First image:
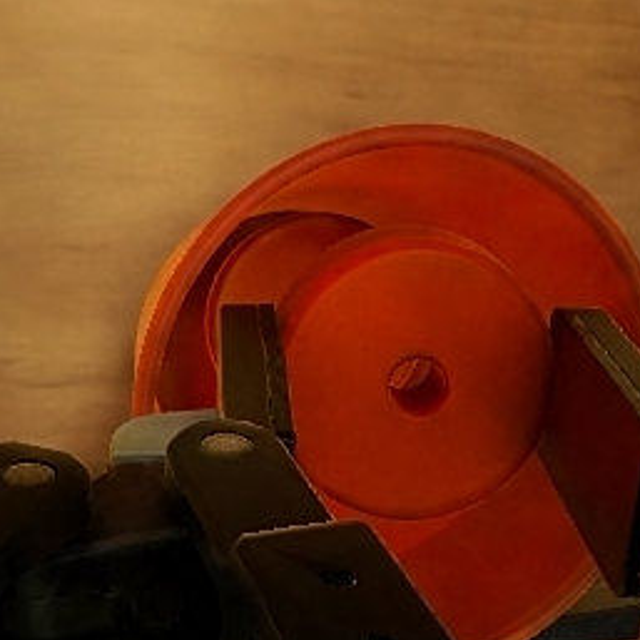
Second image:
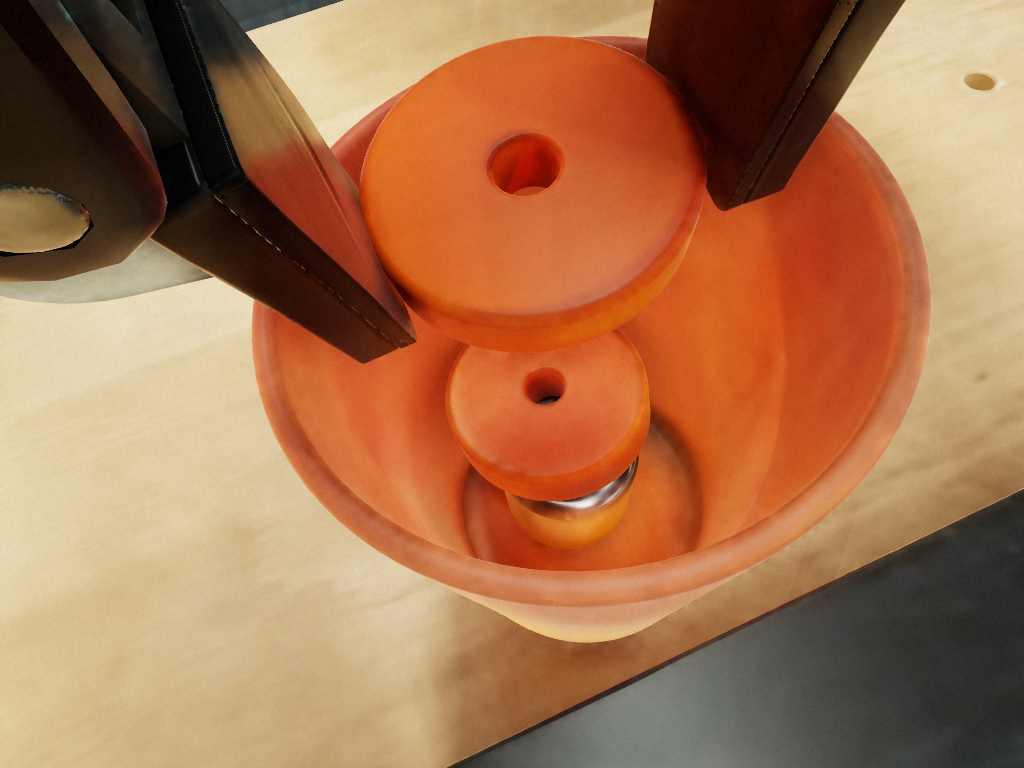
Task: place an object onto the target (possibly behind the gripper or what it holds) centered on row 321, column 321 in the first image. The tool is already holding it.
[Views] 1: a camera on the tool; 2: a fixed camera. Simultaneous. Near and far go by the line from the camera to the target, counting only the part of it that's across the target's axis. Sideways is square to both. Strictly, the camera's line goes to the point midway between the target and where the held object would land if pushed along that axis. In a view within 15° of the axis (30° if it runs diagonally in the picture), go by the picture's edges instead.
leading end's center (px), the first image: (403, 362)
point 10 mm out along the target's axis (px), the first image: (336, 328)
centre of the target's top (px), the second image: (545, 385)
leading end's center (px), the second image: (532, 214)
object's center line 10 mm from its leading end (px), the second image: (519, 158)
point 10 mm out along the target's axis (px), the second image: (541, 357)
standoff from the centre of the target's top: 44.2 mm
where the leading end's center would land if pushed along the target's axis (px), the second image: (549, 386)
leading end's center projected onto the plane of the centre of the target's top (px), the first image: (325, 325)

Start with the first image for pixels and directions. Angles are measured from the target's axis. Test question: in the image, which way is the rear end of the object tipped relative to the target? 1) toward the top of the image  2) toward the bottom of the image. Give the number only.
2

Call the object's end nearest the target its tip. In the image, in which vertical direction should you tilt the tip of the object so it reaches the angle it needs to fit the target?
Down

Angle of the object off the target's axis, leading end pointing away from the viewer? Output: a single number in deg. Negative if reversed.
3

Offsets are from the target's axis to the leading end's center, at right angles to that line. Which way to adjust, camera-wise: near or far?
Near.

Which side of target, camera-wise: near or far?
Far.

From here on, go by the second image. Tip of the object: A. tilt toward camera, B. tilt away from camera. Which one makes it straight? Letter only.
A
